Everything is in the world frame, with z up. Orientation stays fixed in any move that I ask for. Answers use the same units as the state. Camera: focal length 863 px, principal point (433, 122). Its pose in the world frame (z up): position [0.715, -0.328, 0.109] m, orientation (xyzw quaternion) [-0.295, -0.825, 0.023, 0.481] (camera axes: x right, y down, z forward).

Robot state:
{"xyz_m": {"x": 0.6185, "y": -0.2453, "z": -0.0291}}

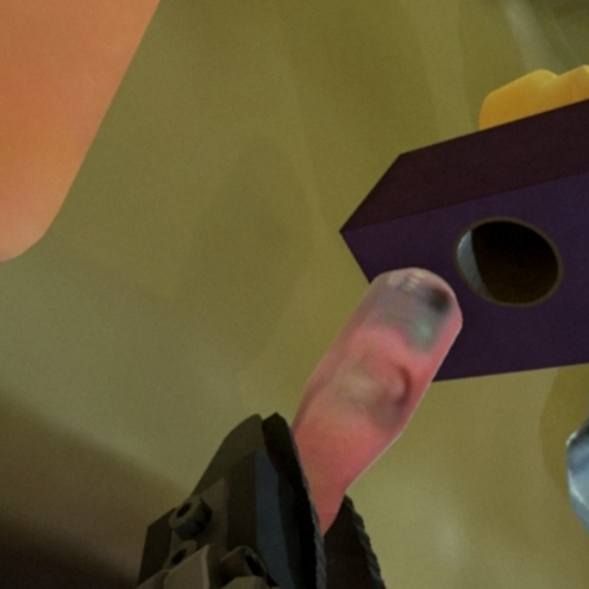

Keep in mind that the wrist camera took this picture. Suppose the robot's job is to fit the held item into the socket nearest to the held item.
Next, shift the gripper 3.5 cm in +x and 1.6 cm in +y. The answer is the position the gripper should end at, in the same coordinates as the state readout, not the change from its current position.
{"x": 0.6535, "y": -0.2293, "z": -0.0291}

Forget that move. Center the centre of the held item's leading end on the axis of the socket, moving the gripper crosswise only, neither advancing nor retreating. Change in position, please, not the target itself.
{"x": 0.0000, "y": 0.0085, "z": 0.0117}
